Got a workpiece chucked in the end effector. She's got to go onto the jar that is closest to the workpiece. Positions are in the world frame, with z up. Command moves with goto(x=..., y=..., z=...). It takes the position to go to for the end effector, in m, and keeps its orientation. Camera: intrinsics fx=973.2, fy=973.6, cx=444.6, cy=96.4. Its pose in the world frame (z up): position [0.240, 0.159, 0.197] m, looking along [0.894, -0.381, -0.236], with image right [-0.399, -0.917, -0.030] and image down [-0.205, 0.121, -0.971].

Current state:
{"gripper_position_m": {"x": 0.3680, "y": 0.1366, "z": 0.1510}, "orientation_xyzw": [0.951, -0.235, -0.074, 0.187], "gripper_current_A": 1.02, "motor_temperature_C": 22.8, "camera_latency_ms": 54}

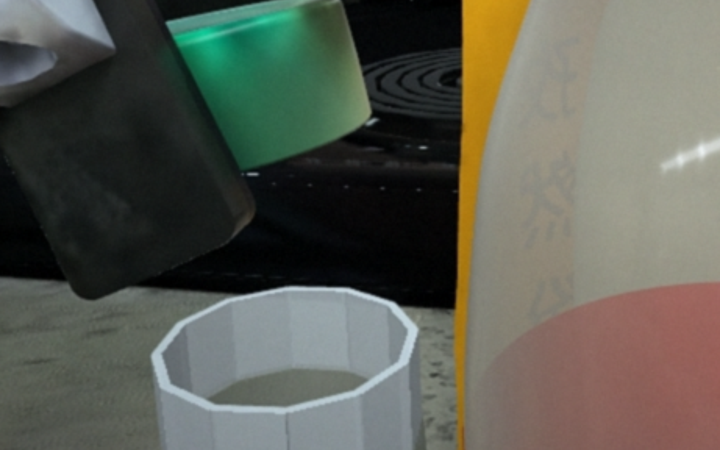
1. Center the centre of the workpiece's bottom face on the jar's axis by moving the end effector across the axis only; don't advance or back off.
goto(x=0.3620, y=0.1309, z=0.1510)
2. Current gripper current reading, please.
1.02 A
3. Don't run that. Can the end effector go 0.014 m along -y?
goto(x=0.3680, y=0.1226, z=0.1510)
